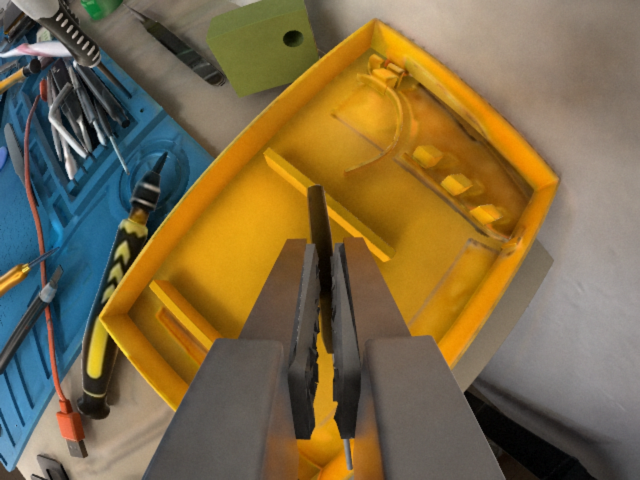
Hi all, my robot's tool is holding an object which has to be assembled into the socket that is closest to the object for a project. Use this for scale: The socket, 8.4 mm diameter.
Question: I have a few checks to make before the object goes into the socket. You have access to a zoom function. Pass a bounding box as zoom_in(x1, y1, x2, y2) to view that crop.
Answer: zoom_in(150, 0, 520, 370)
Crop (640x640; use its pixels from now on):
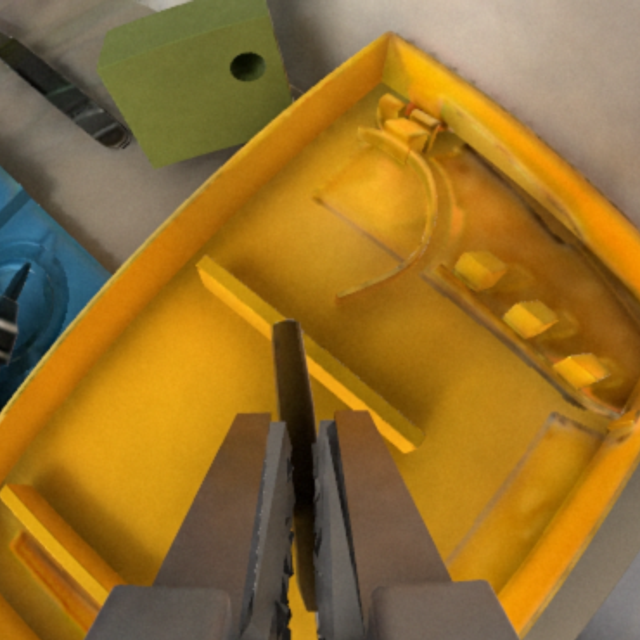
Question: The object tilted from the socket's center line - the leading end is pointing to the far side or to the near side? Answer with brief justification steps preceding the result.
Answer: If it were straight, the object would be seen about 59° from end-on
It's seen about 70° from end-on
Its tail end leans 70 - 59 = 11° to the far side, so its leading end points to the near side
So: near side
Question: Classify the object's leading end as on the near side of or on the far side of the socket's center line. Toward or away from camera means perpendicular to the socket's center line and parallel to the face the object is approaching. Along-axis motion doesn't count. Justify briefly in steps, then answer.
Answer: Leading end at (285, 323), socket at (248, 67)
Gap along the axis ≈ 70.6 mm
Pushed straight in, it lands at (249, 73)
Its miss has a component of 6.5 px to the far side
Scale that way ≈ 3.44 px/mm
Offset = 6.5 / 3.44 = 1.9 mm
So: far side
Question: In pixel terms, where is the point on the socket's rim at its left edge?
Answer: (229, 70)
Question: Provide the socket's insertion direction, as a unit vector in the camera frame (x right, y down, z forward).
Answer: [-0.13, -0.93, 0.36]
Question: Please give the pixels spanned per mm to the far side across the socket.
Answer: 3.5
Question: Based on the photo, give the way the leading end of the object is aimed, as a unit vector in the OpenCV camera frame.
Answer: [-0.12, -0.98, 0.17]
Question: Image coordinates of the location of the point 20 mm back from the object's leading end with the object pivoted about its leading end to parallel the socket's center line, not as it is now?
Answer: (302, 449)
